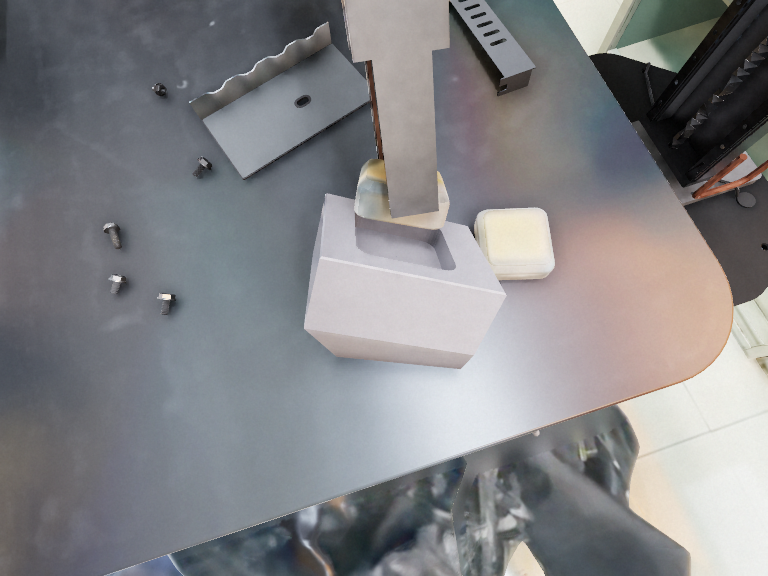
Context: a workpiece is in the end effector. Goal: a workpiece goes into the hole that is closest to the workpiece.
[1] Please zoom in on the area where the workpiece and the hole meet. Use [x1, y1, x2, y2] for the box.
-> [300, 130, 510, 340]
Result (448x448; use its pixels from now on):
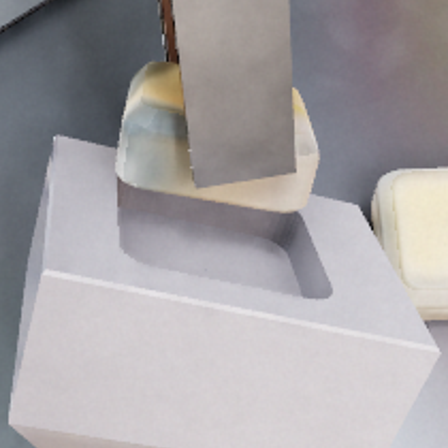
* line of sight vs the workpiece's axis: 69 degrees
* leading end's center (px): [210, 164]
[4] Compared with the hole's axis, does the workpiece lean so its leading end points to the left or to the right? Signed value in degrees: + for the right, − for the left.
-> 6
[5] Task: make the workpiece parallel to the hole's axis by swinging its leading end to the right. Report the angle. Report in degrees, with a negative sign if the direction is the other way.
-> -6
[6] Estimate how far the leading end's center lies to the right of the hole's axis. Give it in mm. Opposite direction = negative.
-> -5
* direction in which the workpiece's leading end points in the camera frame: [-0.17, 0.82, 0.54]
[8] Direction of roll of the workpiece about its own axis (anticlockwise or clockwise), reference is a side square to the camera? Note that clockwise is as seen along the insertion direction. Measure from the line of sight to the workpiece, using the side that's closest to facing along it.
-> anticlockwise
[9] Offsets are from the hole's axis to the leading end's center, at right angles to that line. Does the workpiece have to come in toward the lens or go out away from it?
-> in
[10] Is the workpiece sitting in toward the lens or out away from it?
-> out
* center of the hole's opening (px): [219, 229]
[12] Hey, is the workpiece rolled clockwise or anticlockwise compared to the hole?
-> clockwise
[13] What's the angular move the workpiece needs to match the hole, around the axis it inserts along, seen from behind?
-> 6 degrees counterclockwise
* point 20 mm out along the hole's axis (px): [258, 116]
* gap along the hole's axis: 3 mm
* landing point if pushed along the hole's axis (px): [205, 179]
